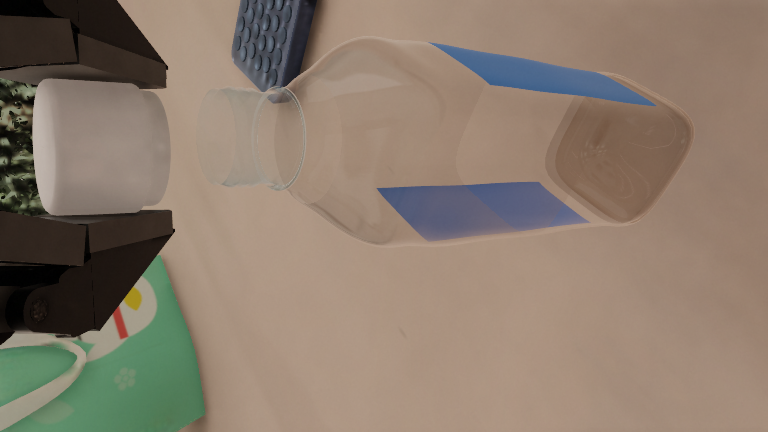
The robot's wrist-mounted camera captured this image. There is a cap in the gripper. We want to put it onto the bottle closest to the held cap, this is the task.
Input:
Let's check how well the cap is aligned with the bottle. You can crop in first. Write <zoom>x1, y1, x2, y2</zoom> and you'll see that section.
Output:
<zoom>0, 0, 340, 340</zoom>
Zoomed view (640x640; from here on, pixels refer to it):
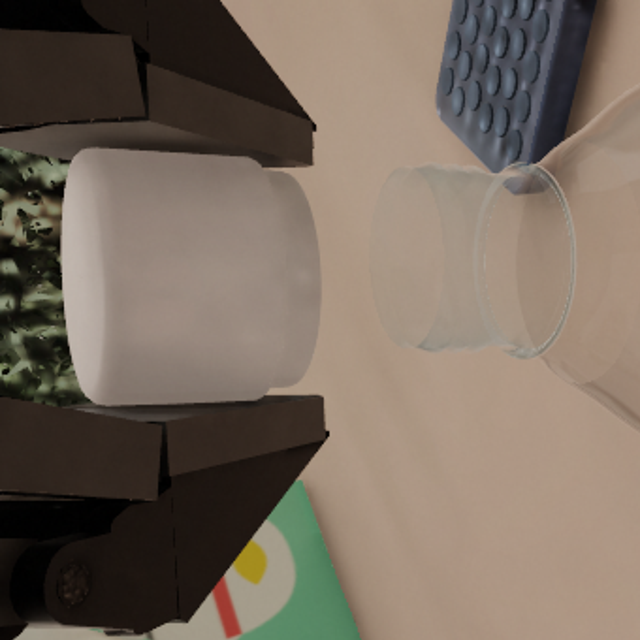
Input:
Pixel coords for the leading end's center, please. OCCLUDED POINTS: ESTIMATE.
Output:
(285, 280)
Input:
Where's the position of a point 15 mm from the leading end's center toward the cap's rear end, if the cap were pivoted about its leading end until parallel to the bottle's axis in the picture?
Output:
(165, 279)
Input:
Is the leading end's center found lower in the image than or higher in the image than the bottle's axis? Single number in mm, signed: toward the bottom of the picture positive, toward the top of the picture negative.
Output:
3.2
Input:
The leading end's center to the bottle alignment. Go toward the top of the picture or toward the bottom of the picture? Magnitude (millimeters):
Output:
3.2 mm up
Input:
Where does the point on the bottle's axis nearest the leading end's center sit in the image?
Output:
(302, 256)
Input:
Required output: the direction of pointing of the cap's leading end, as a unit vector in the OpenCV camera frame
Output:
[0.78, -0.06, 0.62]
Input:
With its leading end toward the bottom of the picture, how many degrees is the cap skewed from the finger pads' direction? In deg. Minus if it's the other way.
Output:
0
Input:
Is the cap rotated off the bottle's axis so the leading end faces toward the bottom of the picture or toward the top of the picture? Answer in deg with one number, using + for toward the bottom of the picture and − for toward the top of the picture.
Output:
0
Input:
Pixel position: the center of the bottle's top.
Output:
(418, 259)
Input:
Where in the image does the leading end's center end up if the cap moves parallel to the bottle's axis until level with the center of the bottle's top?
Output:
(399, 281)
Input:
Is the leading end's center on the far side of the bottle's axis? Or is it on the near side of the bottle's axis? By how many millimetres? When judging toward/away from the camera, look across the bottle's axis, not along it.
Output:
6.7 mm to the far side
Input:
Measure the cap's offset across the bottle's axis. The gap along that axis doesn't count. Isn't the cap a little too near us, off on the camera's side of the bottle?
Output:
No
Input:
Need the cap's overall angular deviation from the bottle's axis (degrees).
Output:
1
